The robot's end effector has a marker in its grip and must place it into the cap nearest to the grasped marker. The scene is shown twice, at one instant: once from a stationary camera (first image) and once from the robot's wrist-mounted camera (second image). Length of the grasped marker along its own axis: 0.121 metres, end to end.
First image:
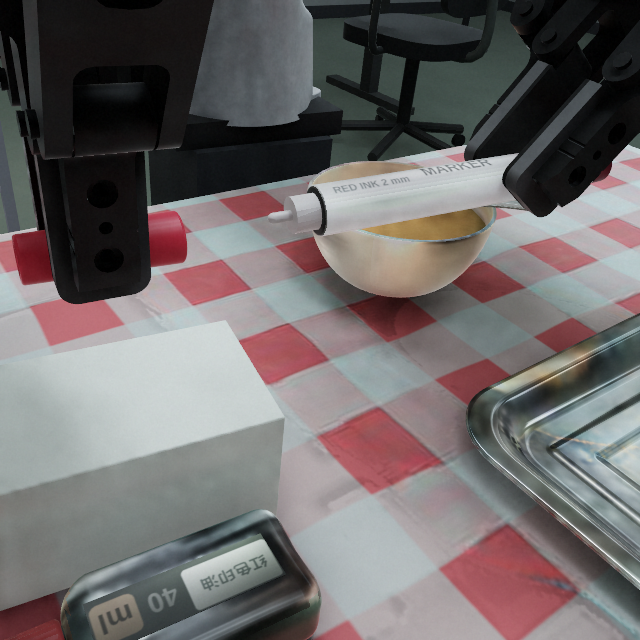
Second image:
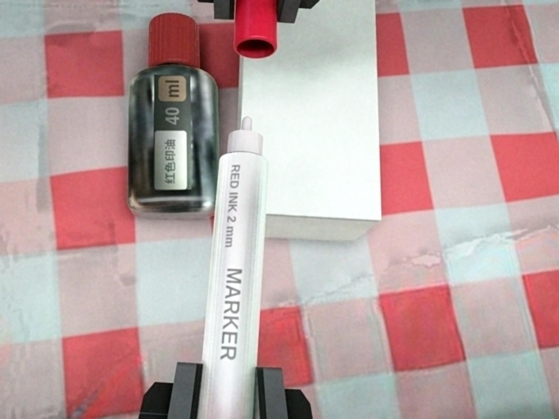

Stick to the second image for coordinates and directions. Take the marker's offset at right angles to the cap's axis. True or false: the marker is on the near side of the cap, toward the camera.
True
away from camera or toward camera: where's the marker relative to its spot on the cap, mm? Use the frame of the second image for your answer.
toward camera, 3 mm
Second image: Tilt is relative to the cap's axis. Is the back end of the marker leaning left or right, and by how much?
Left, 3°
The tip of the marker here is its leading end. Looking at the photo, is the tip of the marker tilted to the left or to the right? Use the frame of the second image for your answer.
To the right.
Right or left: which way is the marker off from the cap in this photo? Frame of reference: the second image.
It's off to the left.
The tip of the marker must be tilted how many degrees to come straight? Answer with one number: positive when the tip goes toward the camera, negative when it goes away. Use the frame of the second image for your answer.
+4°
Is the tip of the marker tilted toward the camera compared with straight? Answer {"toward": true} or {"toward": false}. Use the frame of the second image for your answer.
{"toward": false}
